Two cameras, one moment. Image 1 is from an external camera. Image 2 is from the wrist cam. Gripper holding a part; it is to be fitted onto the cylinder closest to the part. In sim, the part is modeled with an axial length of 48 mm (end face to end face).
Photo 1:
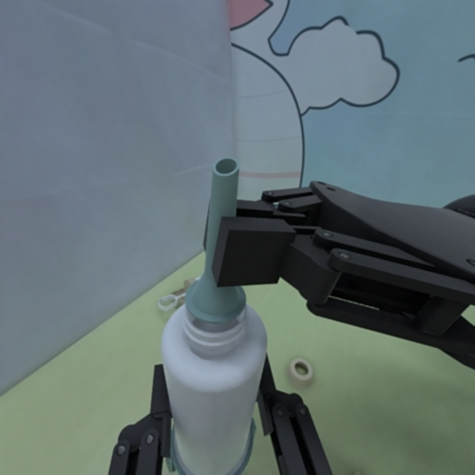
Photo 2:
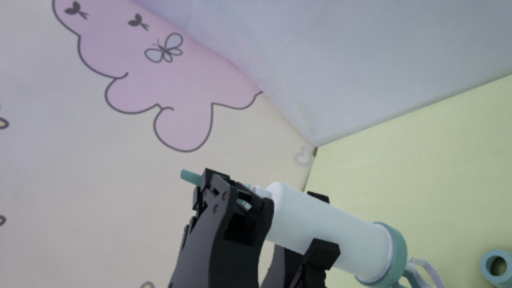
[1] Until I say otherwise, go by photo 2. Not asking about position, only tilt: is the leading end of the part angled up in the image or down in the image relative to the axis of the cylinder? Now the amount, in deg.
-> 2° up

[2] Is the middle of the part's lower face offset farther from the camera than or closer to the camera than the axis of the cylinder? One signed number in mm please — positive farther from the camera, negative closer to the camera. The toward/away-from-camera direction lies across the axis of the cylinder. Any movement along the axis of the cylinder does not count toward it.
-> 0.1

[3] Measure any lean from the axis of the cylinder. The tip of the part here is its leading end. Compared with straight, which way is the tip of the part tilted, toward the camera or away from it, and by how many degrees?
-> Away from the camera, 2°

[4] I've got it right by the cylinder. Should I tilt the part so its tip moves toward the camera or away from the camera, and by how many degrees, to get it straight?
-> Tip toward the camera, 2°

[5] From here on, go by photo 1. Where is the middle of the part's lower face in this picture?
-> (215, 298)

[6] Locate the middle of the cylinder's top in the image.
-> (216, 307)

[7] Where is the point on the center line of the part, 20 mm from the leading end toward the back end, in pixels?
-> (219, 252)

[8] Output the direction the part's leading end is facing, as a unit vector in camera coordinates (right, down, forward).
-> [-0.10, 0.86, 0.50]

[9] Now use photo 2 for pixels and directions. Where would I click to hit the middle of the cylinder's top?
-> (249, 200)

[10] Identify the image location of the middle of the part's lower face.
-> (243, 197)

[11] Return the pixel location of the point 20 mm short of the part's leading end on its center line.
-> (218, 187)

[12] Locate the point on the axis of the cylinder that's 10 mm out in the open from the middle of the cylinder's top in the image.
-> (237, 195)

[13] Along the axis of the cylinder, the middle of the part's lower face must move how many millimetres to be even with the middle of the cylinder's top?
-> 4.7 mm

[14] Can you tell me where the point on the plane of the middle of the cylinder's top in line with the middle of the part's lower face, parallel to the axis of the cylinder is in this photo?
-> (249, 200)

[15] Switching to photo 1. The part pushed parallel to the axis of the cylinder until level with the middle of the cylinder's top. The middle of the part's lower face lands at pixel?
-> (215, 307)
